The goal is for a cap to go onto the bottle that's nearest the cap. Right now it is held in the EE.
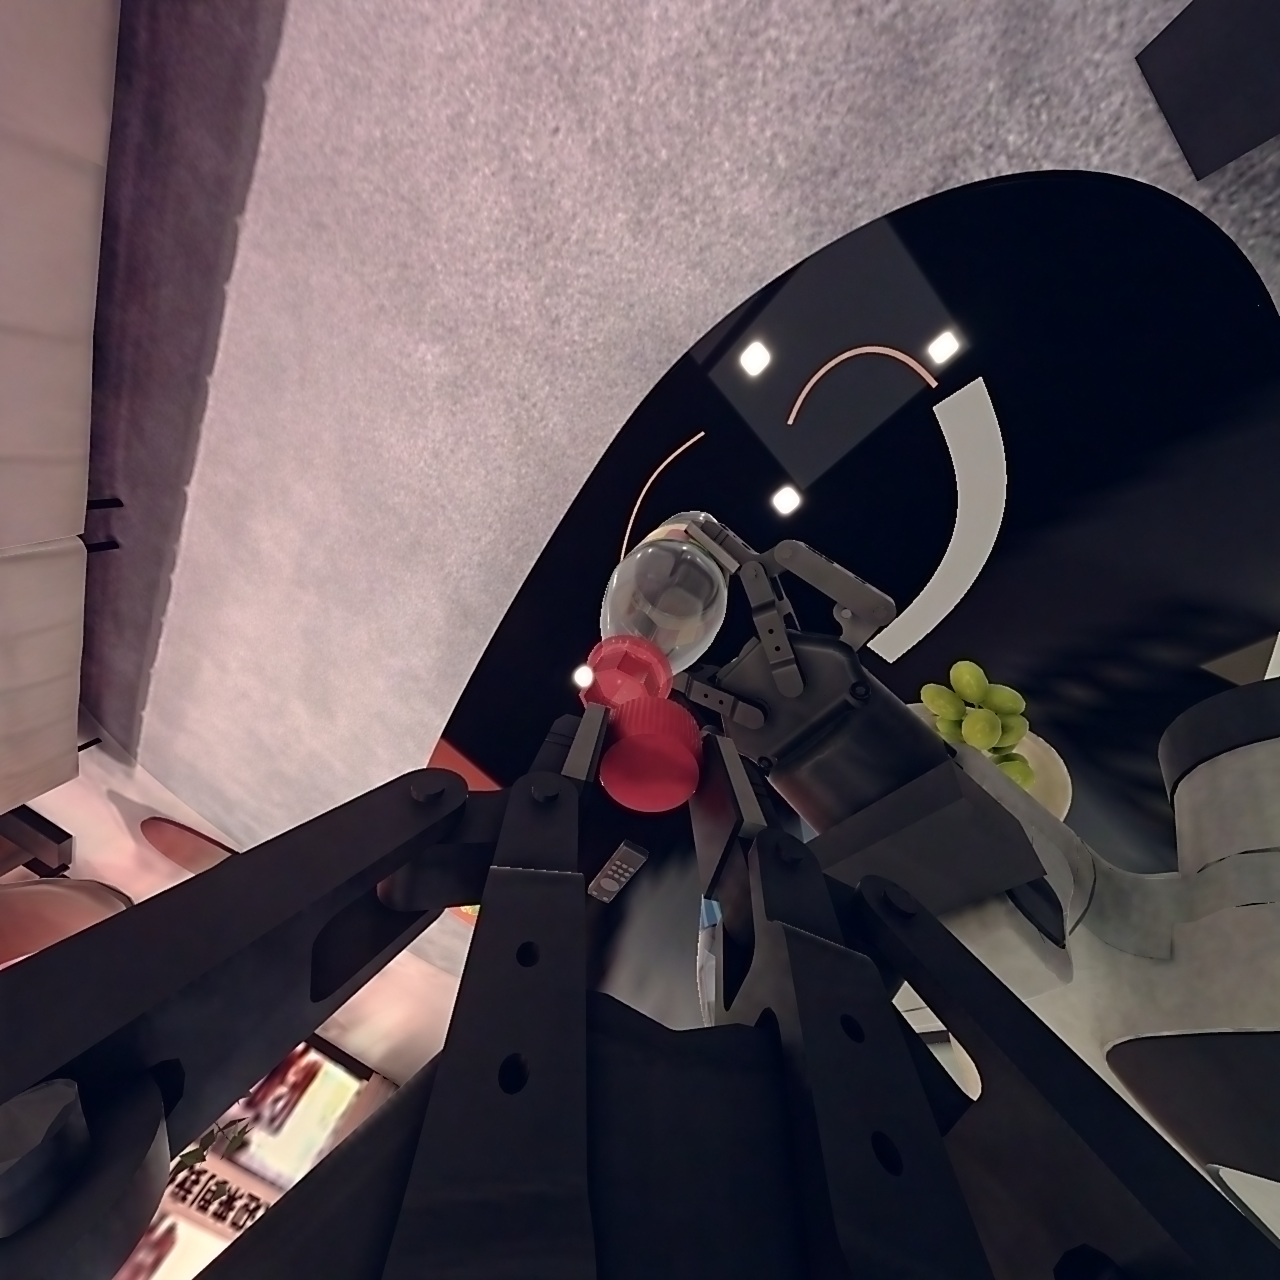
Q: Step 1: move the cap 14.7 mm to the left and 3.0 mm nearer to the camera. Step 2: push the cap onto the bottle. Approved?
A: No. Swing the cap's tail end 8° to the left and 6° further from the camera, pivoting on its leading end. Then make that move, and slide it straight on.
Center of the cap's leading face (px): [651, 738]
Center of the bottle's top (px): [615, 701]
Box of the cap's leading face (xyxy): [602, 696, 700, 776]
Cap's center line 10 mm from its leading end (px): [650, 760]
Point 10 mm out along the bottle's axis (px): [606, 720]
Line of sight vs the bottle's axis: 39°
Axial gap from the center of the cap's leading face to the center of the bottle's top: 6.6 mm
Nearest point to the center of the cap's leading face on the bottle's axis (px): [610, 713]
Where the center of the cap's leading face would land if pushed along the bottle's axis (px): [655, 725]
